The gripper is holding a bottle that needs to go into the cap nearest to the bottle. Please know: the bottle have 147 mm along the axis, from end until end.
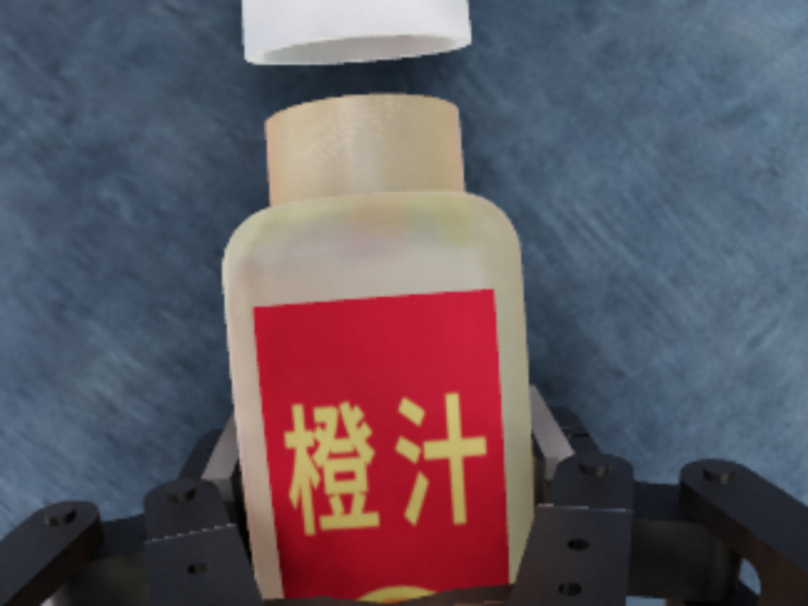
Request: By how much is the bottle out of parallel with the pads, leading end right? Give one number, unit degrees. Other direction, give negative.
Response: -0.6
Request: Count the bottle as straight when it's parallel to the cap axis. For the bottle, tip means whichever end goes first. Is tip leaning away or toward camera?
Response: away
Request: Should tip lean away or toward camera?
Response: toward
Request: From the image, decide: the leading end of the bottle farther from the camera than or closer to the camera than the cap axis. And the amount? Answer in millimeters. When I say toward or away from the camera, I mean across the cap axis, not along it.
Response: Unclear from this view: probably between 8.0 mm closer and 8.0 mm farther. A closer look or another angle would help.
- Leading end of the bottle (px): (362, 118)
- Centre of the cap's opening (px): (358, 50)
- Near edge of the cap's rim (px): (357, 36)
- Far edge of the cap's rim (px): (358, 60)
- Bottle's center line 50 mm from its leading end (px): (382, 391)
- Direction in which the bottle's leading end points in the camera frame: [-0.07, -0.99, -0.12]
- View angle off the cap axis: 83.2 degrees
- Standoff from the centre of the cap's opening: 12.1 mm
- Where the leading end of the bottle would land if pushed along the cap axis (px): (357, 53)
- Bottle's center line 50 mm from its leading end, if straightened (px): (382, 380)
